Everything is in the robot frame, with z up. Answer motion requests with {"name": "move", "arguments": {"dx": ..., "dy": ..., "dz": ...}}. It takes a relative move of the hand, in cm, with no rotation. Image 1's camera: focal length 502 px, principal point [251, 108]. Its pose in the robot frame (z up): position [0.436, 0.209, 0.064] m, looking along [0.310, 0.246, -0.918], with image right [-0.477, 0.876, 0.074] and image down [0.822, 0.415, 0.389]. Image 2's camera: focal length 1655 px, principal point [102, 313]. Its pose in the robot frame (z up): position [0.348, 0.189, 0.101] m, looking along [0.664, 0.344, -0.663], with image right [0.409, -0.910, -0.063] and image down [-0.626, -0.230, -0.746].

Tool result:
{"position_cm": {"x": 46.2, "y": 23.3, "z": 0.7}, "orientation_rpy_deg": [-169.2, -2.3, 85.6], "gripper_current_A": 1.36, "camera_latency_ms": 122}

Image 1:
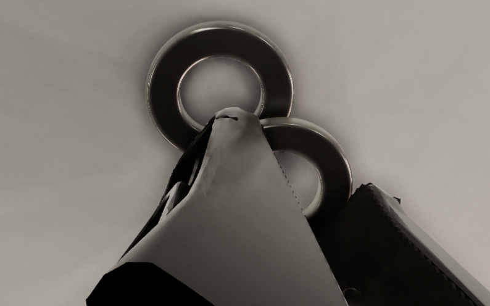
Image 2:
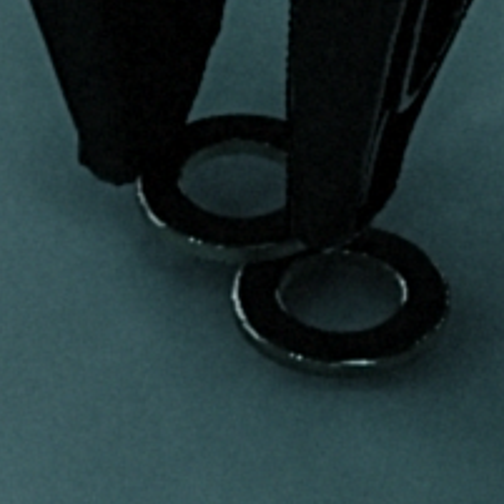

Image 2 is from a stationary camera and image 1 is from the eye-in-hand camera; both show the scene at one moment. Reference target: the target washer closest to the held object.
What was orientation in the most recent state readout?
[-169.2, -2.3, 85.6]
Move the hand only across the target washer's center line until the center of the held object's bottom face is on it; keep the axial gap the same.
{"name": "move", "arguments": {"dx": -0.7, "dy": -1.2, "dz": 0.0}}
